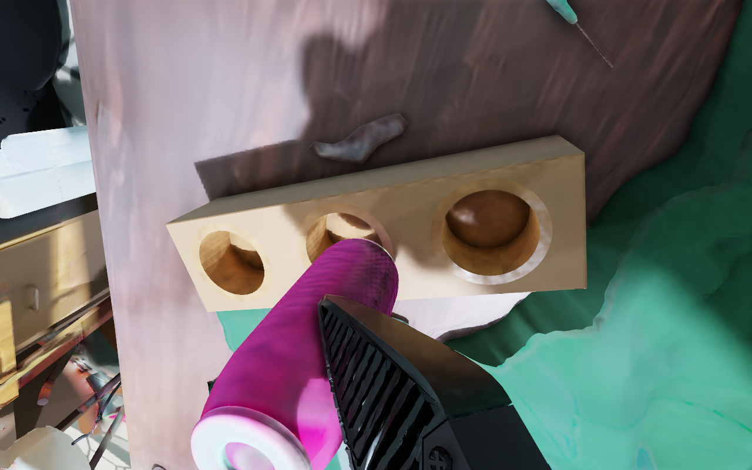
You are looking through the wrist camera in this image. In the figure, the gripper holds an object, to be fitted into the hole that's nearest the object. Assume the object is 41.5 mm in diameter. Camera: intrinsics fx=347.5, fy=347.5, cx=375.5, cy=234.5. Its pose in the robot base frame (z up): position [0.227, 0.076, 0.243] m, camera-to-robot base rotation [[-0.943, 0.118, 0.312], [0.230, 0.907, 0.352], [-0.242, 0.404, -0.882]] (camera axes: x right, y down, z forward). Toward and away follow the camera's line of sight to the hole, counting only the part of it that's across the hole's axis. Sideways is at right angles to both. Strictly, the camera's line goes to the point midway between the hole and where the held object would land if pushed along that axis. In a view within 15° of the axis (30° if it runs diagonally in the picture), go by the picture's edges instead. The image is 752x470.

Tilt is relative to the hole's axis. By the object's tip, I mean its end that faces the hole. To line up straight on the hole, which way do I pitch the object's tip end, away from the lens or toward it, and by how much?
Toward the lens, 5°

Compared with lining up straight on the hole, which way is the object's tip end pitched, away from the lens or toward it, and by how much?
Away from the lens, 5°

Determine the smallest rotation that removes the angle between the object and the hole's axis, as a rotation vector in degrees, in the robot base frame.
[-4, 2, 0]

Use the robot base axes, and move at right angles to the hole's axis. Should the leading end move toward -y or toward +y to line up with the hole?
-y

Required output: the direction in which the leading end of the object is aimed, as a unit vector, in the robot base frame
[0.04, 0.07, -1.00]

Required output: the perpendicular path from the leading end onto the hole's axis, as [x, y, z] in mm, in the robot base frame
[11.6, -7.2, 0.0]
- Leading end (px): (361, 271)
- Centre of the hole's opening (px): (343, 251)
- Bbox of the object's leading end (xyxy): [326, 237, 397, 303]
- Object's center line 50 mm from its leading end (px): (327, 329)
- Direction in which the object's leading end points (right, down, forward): [0.22, -0.34, 0.92]
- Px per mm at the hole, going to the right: 1.9
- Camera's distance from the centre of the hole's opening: 18.8 cm
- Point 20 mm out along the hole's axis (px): (330, 269)
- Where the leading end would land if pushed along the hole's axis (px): (367, 261)
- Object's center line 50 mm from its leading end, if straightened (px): (324, 337)
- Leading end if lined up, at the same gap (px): (336, 261)
